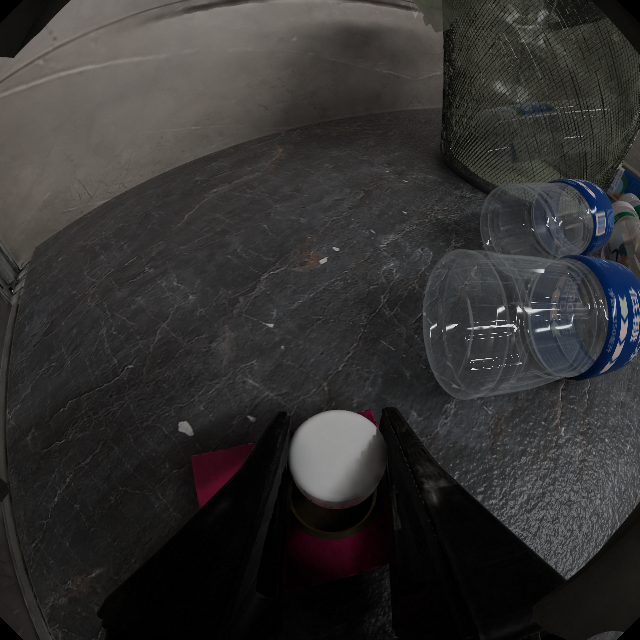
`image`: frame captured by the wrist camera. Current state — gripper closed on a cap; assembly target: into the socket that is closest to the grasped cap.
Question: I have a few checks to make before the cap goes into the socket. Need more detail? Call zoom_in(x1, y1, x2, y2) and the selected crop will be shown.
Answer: zoom_in(200, 330, 440, 570)
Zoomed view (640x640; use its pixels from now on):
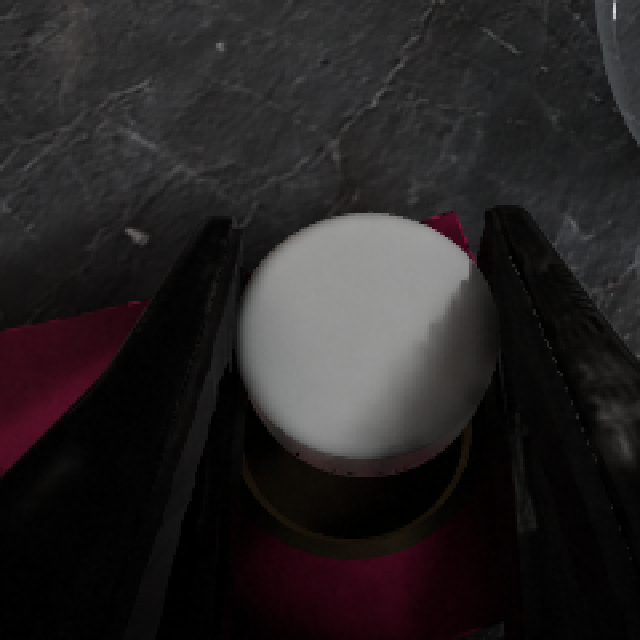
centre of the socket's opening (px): (352, 429)
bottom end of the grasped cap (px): (366, 363)
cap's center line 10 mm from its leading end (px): (366, 342)
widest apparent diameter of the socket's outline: 239 px
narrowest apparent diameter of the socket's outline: 225 px
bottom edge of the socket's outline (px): (353, 543)
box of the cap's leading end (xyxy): [248, 257, 484, 477]
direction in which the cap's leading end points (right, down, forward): [0.04, 0.67, 0.74]
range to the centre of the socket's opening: 11.2 cm
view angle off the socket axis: 4 degrees
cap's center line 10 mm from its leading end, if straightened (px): (366, 350)
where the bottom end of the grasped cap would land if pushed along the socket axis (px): (365, 372)
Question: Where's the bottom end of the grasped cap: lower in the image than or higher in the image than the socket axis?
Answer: higher
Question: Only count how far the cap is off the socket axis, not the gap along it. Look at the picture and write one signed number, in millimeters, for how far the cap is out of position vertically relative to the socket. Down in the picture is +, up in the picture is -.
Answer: -8.0 mm
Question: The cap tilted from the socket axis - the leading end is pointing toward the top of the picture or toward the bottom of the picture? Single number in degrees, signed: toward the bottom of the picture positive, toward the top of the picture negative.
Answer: 6
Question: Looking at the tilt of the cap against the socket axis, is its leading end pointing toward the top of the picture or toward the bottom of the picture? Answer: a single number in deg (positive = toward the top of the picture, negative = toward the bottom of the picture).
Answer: -6
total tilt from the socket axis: 6 degrees
